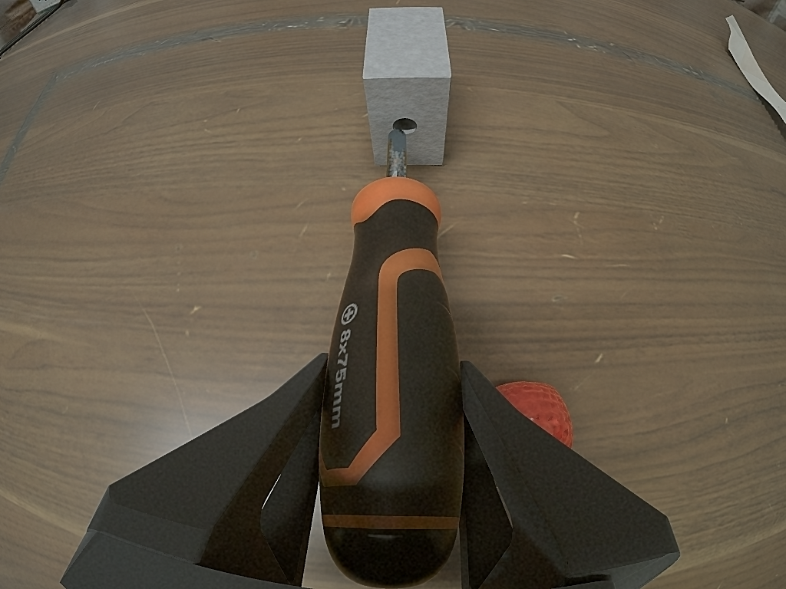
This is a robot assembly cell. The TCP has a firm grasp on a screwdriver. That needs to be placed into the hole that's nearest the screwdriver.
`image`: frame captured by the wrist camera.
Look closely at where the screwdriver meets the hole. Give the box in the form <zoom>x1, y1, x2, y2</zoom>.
<zoom>350, 100, 450, 200</zoom>
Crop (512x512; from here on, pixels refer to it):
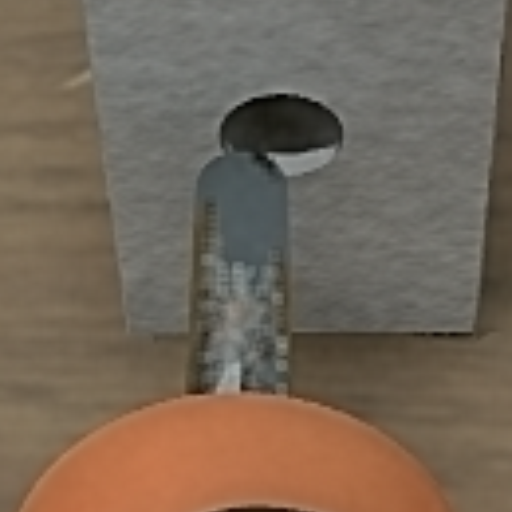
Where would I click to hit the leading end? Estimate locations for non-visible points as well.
(242, 188)
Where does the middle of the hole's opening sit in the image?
(281, 135)
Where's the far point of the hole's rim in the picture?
(280, 175)
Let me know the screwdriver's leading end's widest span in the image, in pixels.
94
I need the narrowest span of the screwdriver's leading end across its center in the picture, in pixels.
76
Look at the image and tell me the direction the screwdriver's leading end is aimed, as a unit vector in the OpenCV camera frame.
[0.01, -0.82, 0.57]
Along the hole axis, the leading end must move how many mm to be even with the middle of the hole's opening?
6.4 mm
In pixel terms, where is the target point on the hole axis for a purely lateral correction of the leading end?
(281, 187)
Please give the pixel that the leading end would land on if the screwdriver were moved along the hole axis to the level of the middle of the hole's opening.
(242, 136)
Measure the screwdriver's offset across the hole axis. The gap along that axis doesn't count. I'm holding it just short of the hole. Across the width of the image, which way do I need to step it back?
To the right.
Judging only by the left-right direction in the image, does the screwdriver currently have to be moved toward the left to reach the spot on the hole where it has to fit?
No
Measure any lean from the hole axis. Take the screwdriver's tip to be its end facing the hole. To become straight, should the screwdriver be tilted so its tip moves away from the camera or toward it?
It should be tilted so its tip moves toward the camera.
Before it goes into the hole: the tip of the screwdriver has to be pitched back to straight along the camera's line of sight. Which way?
Toward the lens
